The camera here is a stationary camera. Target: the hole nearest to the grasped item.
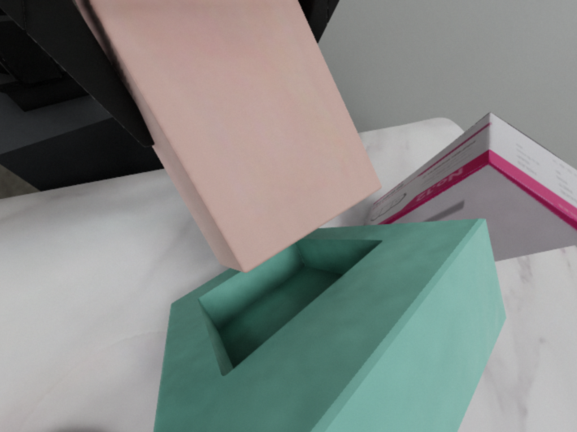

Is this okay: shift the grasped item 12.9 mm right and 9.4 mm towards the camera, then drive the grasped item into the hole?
Not yet. That move goes the wrong way. Tilt the grasped item's rear end 3° right and 7° towards the camera, pivoting on its leading end. Shift the grasped item 12.9 mm left and 9.4 mm towards the camera. Then slide it straight in.

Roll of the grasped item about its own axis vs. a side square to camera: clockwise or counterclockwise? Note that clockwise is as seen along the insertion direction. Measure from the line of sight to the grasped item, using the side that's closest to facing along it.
Counterclockwise

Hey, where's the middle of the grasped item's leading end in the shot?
(288, 233)

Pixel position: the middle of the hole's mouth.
(275, 274)

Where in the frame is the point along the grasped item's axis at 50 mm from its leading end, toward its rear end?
(233, 129)

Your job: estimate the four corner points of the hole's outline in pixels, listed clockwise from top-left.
(197, 298), (293, 238), (383, 240), (221, 381)

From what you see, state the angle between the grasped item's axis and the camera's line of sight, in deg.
84°

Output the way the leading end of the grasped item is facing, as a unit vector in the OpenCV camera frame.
[0.47, 0.88, 0.10]

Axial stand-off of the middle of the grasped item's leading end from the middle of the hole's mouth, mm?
11.2 mm

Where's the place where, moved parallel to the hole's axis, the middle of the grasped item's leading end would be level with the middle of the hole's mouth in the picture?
(298, 254)

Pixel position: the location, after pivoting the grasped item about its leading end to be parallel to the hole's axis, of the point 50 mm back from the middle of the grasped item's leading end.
(236, 121)
